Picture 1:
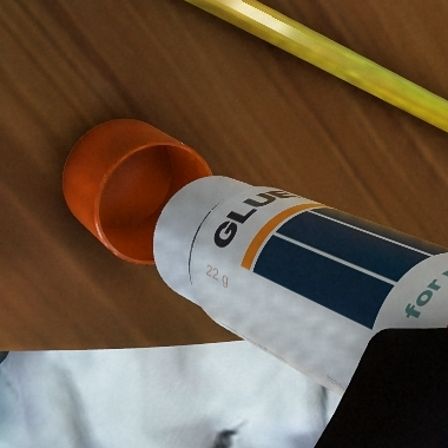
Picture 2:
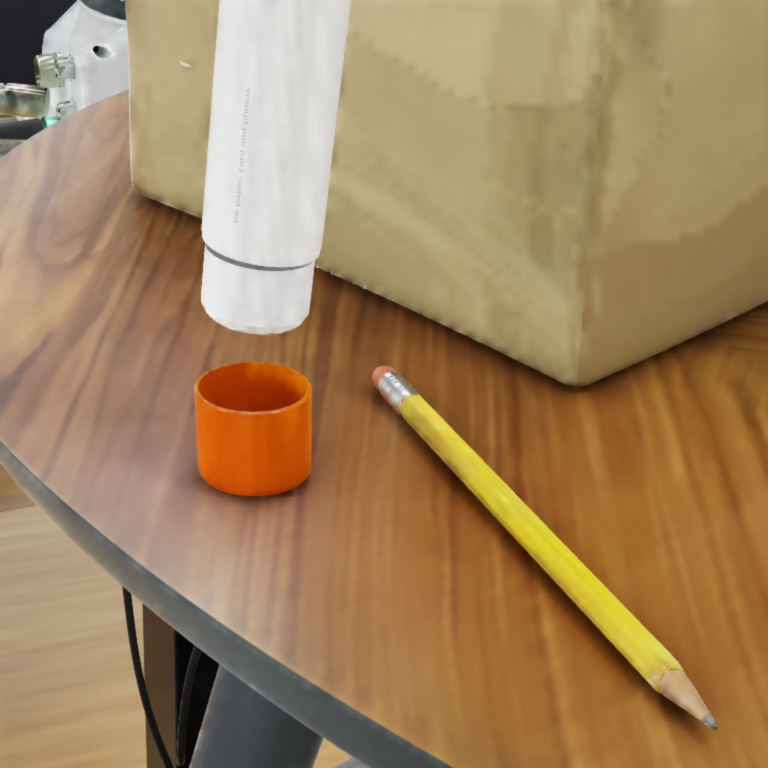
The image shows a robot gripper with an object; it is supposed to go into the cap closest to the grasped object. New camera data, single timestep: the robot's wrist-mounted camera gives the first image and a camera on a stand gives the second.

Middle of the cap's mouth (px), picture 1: (156, 203)
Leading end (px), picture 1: (203, 234)
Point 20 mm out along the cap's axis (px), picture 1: (196, 231)
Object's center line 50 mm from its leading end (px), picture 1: (359, 299)
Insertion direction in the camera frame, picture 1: [-0.47, -0.20, 0.86]
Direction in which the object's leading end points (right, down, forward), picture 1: [-0.54, -0.10, 0.84]
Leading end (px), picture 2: (254, 315)
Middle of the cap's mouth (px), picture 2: (252, 387)
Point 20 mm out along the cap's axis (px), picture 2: (251, 310)
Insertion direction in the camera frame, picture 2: [-0.02, 0.88, 0.47]
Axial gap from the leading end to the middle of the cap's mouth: 19.6 mm
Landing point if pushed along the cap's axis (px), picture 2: (255, 391)
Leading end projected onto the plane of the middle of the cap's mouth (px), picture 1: (164, 206)

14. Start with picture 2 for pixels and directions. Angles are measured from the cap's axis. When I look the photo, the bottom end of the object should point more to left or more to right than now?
right

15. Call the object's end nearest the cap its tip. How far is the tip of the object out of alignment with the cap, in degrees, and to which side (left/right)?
7 degrees, left

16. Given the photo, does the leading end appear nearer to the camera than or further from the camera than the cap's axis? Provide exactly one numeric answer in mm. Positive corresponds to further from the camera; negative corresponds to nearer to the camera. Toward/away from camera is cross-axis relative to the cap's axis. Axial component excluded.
-2.0

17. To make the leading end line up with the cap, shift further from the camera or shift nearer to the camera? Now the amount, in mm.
Further, 2.0 mm

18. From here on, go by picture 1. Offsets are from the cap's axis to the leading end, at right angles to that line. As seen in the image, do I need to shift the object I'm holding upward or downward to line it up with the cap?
upward

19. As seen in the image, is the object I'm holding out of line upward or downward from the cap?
downward
